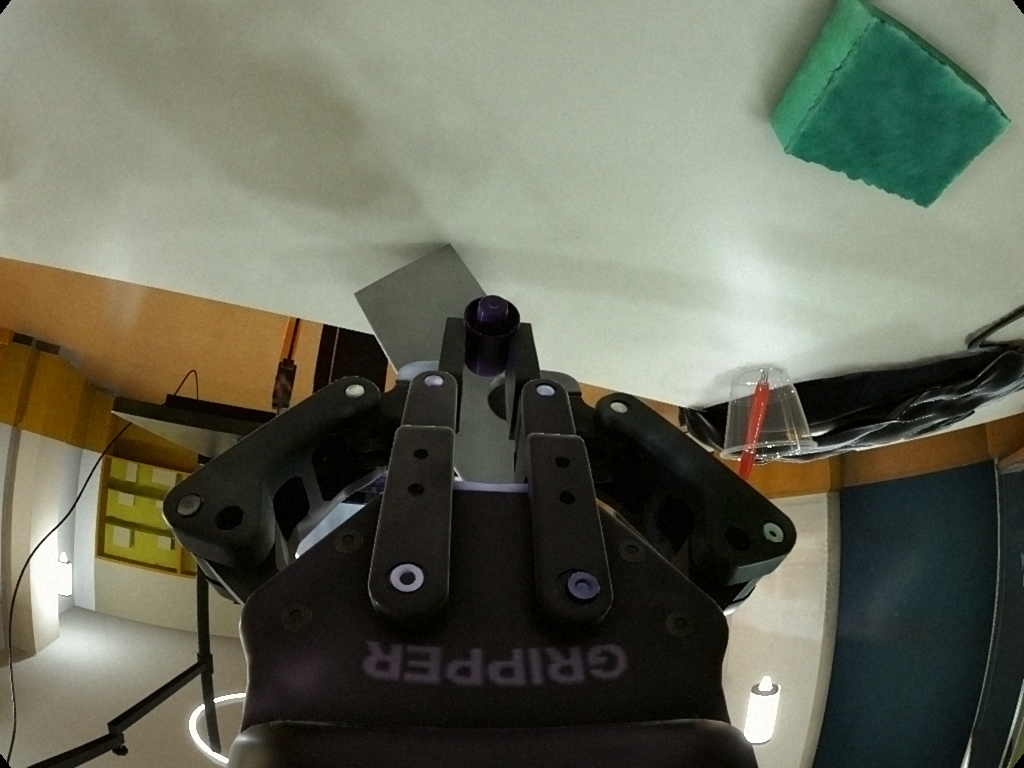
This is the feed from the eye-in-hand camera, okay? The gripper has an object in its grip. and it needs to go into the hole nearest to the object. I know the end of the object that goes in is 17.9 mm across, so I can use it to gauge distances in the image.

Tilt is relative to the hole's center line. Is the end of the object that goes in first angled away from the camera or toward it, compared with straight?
toward
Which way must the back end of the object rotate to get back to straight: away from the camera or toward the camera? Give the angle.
Toward the camera, 17°
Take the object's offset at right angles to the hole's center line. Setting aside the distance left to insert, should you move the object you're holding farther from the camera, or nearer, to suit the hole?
Nearer
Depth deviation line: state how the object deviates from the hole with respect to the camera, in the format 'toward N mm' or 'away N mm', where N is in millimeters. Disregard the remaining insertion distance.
away 3 mm
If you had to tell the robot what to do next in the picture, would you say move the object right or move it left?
I'd say move it right.
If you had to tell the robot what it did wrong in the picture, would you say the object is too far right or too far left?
I'd say it's too far left.
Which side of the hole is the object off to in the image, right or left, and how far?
Left, 13 mm
